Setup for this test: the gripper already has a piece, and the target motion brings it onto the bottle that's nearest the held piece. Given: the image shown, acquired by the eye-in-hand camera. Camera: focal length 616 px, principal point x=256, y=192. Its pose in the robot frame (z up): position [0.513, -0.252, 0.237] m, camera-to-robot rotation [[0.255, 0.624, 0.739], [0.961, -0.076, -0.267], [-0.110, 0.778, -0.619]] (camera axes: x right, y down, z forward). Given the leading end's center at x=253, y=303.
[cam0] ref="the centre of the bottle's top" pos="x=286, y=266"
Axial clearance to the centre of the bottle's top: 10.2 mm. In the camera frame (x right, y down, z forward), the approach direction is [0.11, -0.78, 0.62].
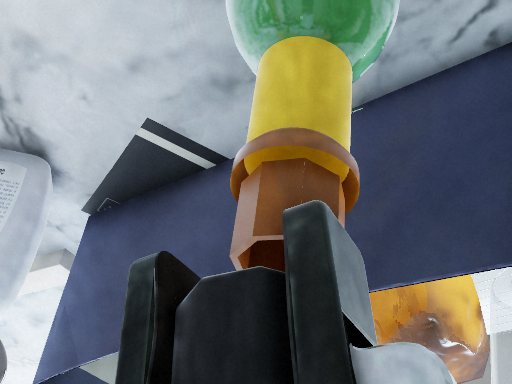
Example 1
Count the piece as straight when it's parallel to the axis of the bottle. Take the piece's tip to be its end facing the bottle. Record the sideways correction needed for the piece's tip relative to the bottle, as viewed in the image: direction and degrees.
Right, 8.5°
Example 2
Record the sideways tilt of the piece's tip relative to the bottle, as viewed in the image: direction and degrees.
Left, 8.5°
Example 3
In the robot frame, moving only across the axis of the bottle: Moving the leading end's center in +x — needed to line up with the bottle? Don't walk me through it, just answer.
yes
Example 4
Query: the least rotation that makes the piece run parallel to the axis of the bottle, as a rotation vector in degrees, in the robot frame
[9, -1, 0]
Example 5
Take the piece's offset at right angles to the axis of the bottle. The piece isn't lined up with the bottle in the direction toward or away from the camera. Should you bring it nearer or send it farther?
Farther
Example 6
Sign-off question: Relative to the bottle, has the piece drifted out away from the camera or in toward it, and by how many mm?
In toward the camera, 2.8 mm
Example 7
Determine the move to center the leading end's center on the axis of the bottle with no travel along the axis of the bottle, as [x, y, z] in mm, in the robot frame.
[4.2, 4.3, 0.0]
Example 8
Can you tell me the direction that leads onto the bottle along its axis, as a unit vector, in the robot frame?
[0.00, 0.00, -1.00]
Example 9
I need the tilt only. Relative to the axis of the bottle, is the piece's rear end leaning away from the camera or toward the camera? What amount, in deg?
toward, 1.4°
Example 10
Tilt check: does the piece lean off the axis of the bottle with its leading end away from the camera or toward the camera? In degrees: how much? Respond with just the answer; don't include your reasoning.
away, 1.4°
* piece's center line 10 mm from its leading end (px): x=255, y=356
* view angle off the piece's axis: 60.7°
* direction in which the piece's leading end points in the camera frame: [-0.04, -0.77, 0.64]
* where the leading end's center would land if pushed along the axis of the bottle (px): x=259, y=254
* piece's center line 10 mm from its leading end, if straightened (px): x=246, y=356
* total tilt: 8.6°
